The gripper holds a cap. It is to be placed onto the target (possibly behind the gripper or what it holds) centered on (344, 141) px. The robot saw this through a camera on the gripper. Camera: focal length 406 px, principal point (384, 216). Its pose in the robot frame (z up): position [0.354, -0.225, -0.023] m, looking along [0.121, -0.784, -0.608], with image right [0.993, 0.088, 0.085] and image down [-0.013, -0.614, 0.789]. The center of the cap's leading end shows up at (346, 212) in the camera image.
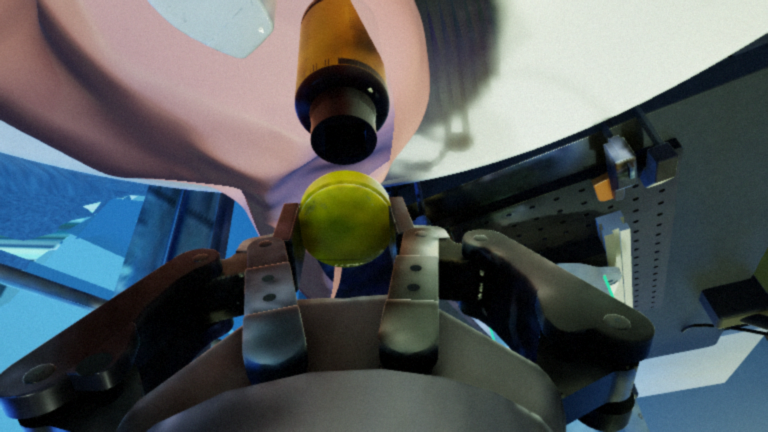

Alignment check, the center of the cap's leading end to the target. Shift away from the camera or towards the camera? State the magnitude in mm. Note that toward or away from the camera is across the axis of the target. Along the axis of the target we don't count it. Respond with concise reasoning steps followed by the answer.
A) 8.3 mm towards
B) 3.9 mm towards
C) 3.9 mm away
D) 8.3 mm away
Leading end at (346, 212), target at (344, 141)
Gap along the axis ≈ 37.0 mm
Pushed straight on, it lands at (344, 154)
Its miss has a component of 12.7 px away from the camera
Scale that way ≈ 1.53 px/mm
Offset = 12.7 / 1.53 = 8.3 mm
=> A
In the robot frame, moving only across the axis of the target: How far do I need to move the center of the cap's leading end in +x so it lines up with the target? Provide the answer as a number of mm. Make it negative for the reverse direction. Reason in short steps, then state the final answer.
Move right ≈ 0.2 mm, along [1.00, 0.04, 0.00]
Move away from the camera ≈ -8.3 mm, along [0.04, -1.00, 0.00]
x: 0.2 × 1.0 + -8.3 × 0.04 = -0.1 mm
=> -0.1
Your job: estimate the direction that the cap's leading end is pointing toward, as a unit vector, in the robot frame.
[0.03, -0.39, -0.92]
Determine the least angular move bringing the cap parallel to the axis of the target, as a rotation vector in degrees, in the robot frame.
[23, 2, 0]
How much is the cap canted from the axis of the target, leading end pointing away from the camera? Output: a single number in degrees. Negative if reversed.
+23
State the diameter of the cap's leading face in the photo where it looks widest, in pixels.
92 px
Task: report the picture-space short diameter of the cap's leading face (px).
80 px
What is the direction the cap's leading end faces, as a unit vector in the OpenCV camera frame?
[-0.08, -0.49, 0.87]
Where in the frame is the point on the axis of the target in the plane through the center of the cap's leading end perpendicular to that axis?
(346, 200)
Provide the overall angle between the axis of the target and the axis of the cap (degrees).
23 degrees
